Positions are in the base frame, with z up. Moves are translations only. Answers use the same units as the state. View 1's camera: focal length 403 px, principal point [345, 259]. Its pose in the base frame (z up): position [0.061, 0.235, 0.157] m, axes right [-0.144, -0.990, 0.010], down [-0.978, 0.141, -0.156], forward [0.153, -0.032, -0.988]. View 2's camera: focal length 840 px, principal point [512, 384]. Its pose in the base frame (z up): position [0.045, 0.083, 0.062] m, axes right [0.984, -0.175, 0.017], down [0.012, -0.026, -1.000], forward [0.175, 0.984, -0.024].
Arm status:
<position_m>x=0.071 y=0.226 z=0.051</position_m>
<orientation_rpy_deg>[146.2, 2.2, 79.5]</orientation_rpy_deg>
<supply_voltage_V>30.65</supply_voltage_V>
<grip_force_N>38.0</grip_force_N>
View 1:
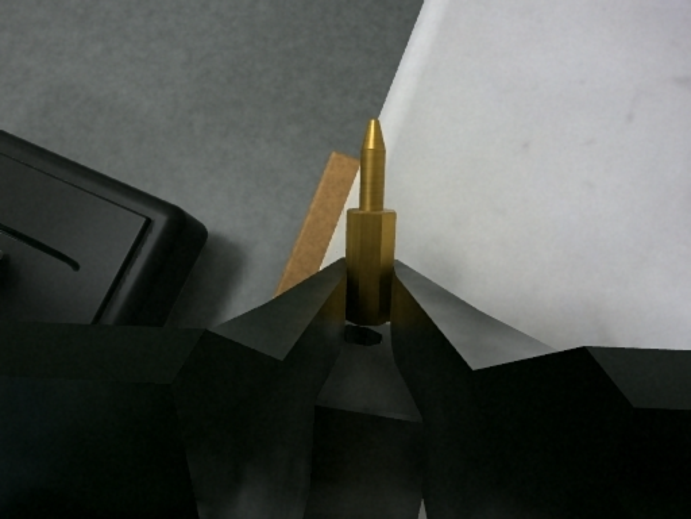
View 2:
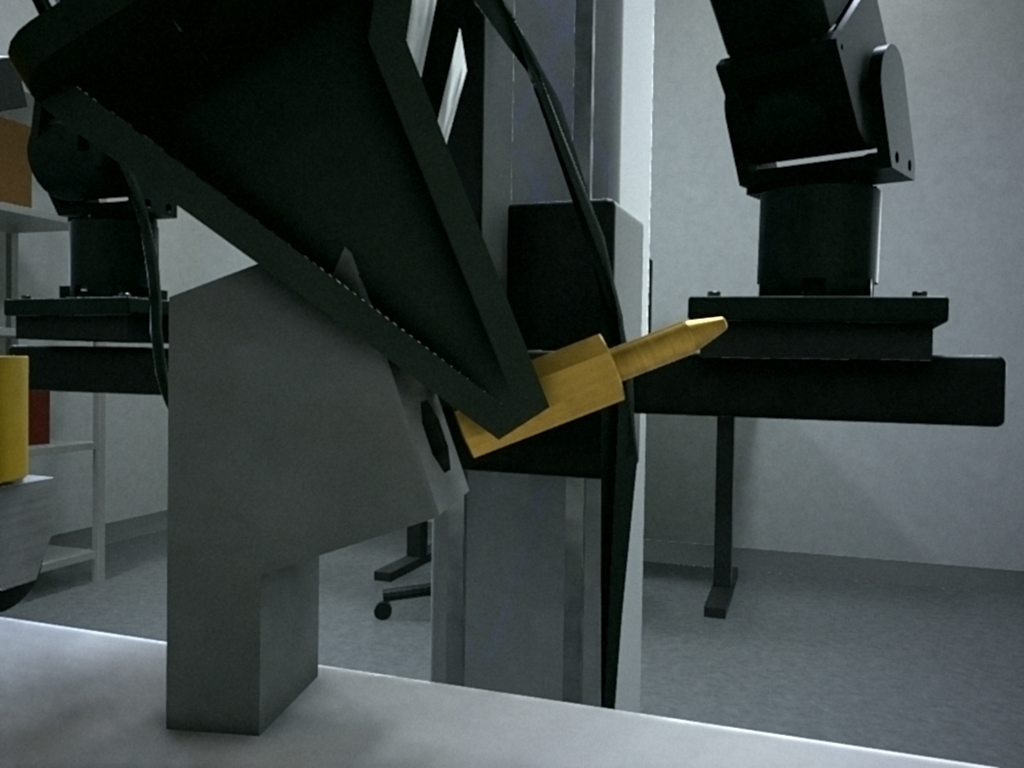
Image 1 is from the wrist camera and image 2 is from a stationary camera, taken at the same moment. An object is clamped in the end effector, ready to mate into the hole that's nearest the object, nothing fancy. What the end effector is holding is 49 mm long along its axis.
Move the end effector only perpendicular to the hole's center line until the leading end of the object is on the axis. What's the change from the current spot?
x=0.001 y=0.002 z=0.000
